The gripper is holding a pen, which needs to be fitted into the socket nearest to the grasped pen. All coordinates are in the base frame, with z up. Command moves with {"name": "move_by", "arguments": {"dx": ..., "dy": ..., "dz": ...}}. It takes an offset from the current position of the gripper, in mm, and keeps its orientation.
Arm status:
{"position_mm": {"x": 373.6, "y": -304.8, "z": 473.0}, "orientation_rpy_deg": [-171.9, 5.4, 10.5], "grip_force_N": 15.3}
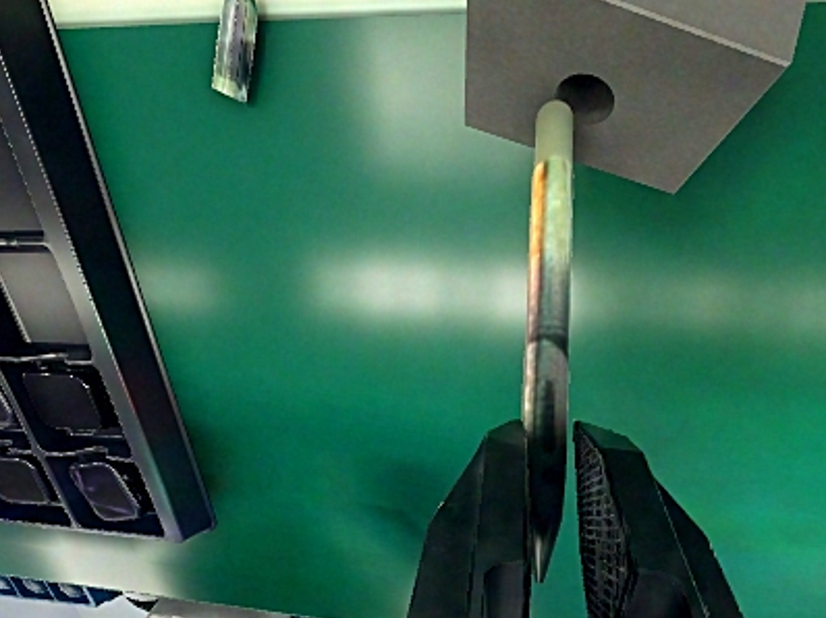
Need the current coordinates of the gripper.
{"x": 373.6, "y": -304.8, "z": 473.0}
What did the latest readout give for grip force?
15.3 N
